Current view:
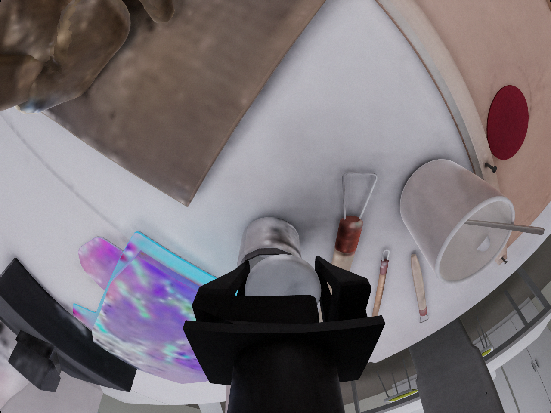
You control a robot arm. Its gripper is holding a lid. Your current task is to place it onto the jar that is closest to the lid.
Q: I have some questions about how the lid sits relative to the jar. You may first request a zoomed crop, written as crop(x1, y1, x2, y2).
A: crop(180, 200, 360, 380)
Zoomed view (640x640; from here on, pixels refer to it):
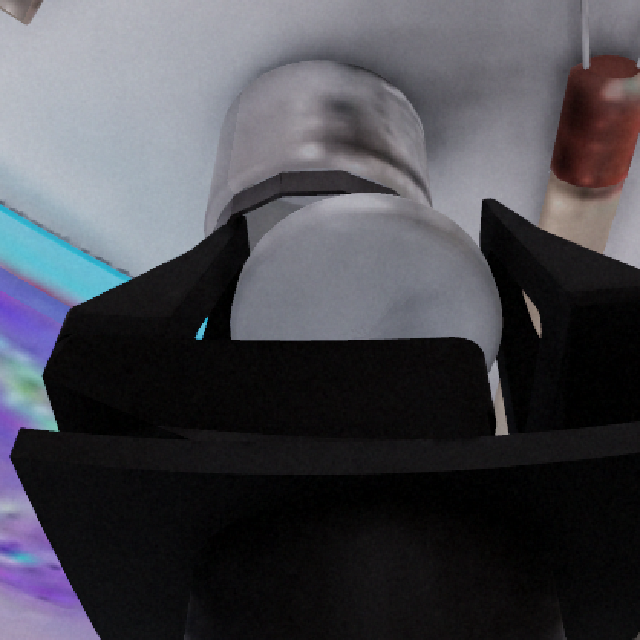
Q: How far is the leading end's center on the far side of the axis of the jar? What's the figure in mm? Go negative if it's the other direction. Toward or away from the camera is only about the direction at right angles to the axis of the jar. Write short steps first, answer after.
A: Leading end at [366, 313], jar at [318, 269]
Gap along the axis ≈ 16.8 mm
Pushed straight on, it lands at [364, 260]
Its miss has a component of 8.1 px nearer to the camera
Scale that way ≈ 2.7 px/mm
Offset = 8.1 / 2.7 = 3.0 mm
So: -3.0
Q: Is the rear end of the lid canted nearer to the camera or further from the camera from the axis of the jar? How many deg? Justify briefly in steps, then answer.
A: If it were straight, the lid would be seen about 51° from end-on
It's seen about 29° from end-on
Its rear end leans 51 - 29 = 22° nearer to the camera, so its leading end points further from the camera
So: nearer, 22 degrees
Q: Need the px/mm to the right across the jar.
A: 4.0
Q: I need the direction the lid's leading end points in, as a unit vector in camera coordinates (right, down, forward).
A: [0.01, -0.16, 0.99]
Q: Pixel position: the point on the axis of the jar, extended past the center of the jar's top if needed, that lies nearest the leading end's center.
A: [317, 321]
